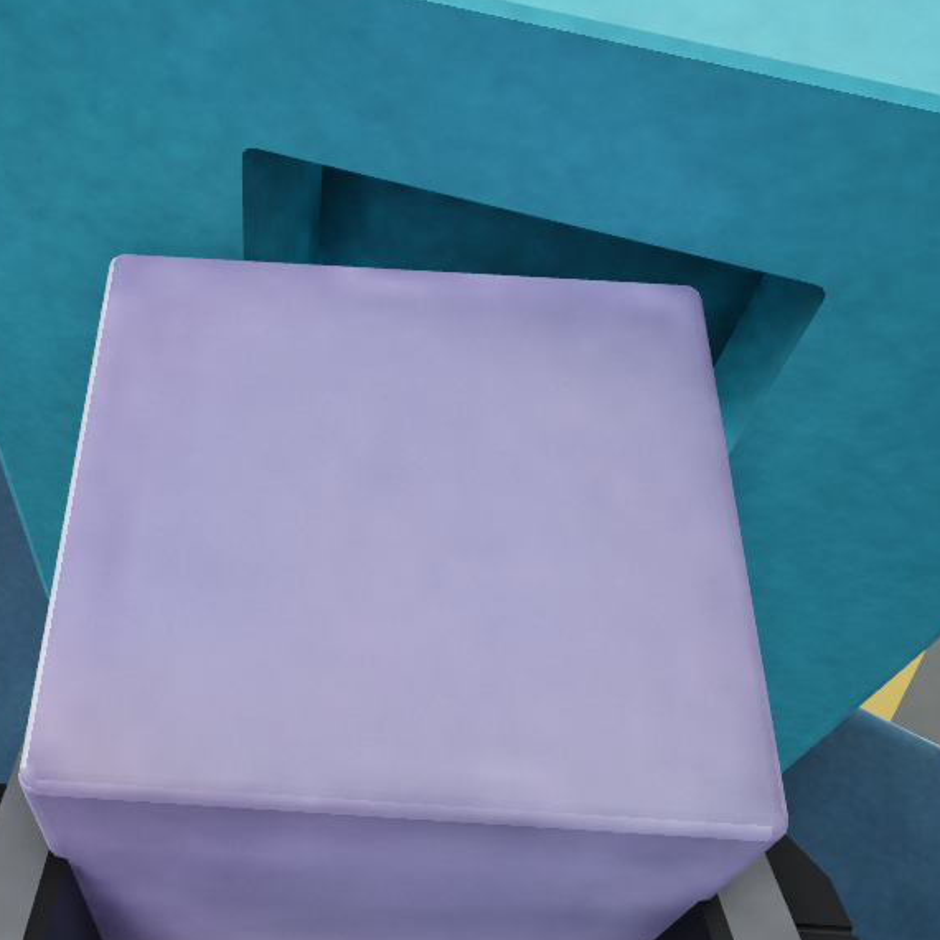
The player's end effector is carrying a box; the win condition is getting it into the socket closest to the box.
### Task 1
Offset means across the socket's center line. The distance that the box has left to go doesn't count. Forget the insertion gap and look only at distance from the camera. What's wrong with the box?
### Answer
Too far from the camera.
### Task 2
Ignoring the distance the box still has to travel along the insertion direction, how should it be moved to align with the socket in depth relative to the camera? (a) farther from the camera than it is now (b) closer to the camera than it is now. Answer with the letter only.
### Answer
b
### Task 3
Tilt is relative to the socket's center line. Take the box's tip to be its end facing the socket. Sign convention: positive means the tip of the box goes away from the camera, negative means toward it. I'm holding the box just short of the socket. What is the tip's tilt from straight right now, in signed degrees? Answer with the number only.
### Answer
4.3
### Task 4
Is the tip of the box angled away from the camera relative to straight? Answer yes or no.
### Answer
yes
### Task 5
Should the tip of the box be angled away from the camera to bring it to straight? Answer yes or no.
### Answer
no
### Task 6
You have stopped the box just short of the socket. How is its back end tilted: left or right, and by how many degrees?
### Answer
Right, 15.1°
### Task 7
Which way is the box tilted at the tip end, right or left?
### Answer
Left
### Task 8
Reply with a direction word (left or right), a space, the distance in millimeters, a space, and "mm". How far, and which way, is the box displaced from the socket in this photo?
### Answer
left 8.3 mm
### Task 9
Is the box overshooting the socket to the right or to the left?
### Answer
left
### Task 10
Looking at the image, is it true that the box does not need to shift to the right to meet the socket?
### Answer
No
